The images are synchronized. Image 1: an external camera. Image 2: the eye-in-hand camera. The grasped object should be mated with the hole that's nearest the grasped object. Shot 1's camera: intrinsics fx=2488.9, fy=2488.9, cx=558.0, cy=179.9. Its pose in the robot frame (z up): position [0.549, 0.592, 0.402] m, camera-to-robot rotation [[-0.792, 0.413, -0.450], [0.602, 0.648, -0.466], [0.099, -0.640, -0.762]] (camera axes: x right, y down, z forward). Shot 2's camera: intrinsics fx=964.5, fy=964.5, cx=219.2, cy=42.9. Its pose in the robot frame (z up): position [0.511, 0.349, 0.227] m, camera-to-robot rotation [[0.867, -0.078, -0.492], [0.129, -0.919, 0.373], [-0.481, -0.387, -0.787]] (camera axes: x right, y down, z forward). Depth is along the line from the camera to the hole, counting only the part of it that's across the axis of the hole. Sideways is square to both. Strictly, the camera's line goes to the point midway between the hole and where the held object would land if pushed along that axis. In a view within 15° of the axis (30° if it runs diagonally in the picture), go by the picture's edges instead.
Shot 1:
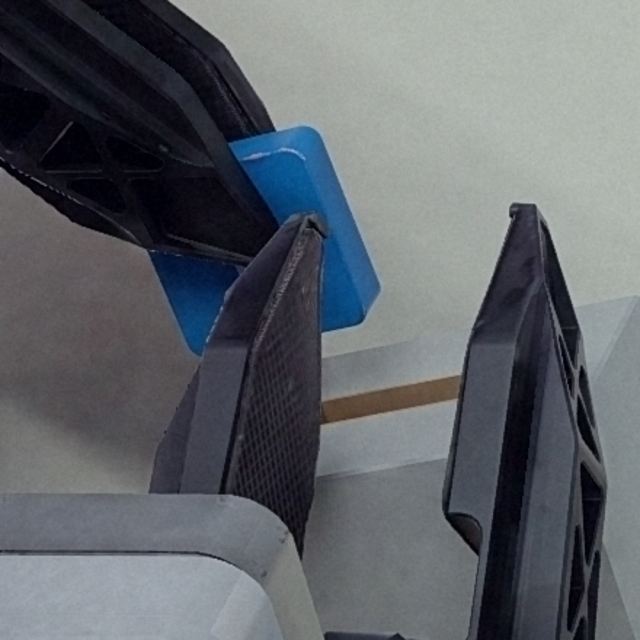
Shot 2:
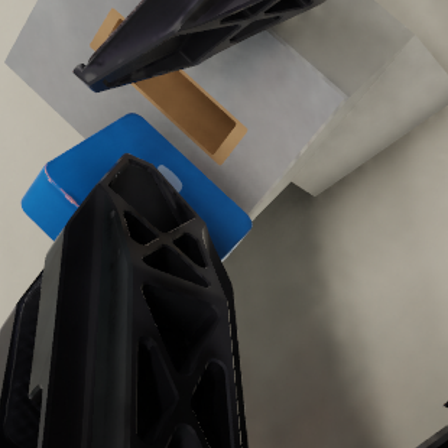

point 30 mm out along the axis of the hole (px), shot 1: (343, 227)
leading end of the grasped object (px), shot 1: (289, 329)
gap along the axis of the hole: 14.0 mm
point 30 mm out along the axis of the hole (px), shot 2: (80, 141)
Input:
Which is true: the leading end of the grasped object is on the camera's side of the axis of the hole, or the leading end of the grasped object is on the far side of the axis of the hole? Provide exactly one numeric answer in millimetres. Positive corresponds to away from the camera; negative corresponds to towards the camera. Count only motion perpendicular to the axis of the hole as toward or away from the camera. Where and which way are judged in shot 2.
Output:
-0.7
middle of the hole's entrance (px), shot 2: (166, 86)
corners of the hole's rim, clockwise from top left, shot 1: (321, 402), (504, 366), (488, 392), (301, 428)
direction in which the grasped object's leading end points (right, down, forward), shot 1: [0.32, 0.88, 0.34]
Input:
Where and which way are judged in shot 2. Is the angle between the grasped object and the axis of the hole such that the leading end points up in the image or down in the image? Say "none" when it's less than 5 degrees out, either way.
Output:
none
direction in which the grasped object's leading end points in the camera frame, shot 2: [0.42, -0.24, 0.87]
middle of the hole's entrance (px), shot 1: (402, 397)
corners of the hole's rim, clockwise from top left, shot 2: (119, 17), (237, 123), (213, 155), (99, 51)
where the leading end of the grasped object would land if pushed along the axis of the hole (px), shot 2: (217, 152)
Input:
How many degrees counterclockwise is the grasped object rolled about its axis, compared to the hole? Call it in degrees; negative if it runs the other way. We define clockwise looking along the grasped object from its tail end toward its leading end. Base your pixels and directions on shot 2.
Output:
0
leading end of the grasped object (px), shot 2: (182, 180)
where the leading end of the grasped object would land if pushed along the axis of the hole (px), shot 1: (317, 405)
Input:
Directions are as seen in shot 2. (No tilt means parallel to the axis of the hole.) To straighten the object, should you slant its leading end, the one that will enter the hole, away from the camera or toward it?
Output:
toward
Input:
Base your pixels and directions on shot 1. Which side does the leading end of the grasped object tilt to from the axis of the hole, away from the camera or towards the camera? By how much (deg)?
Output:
4 degrees away
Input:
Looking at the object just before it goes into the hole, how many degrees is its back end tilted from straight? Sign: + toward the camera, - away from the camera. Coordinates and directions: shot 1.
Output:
+4°
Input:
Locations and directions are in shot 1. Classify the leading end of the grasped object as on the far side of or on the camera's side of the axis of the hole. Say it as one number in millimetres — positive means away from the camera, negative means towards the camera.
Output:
10.4
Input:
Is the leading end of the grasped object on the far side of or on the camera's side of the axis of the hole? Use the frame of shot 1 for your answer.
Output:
far side
